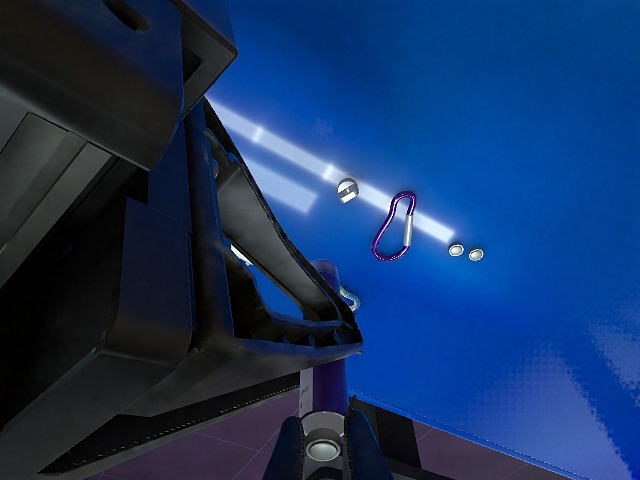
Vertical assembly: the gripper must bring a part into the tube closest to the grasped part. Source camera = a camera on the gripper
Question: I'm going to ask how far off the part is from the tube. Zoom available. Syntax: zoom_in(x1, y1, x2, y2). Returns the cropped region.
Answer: zoom_in(290, 380, 390, 480)
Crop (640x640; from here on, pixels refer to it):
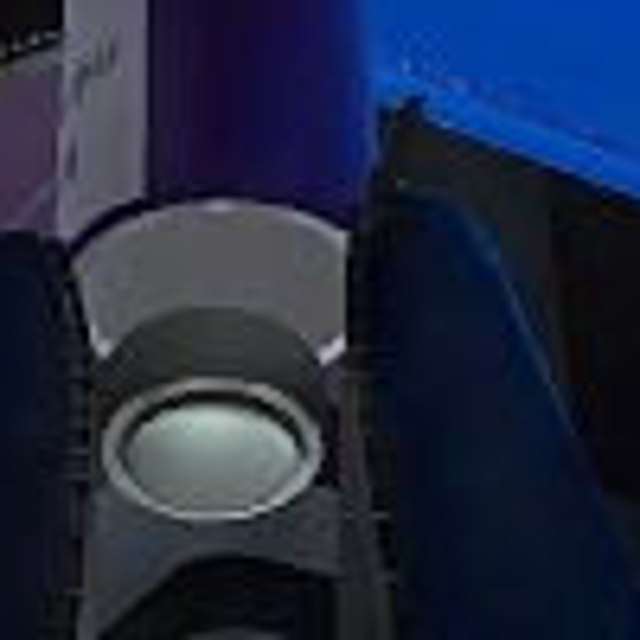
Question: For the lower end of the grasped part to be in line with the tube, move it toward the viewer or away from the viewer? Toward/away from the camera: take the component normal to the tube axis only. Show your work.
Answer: Leading end at (210, 377), tube at (222, 293)
Gap along the axis ≈ 2.4 mm
Pushed straight in, it lands at (210, 318)
Its miss has a component of 24.8 px away from the viewer
Scale that way ≈ 14.7 px/mm
Offset = 24.8 / 14.7 = 1.7 mm
Final answer: Toward
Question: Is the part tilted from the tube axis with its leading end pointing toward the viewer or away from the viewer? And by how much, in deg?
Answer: 6 deg away
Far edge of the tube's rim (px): (222, 372)
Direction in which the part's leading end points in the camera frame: [-0.01, -0.47, 0.88]
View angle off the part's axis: 54 deg
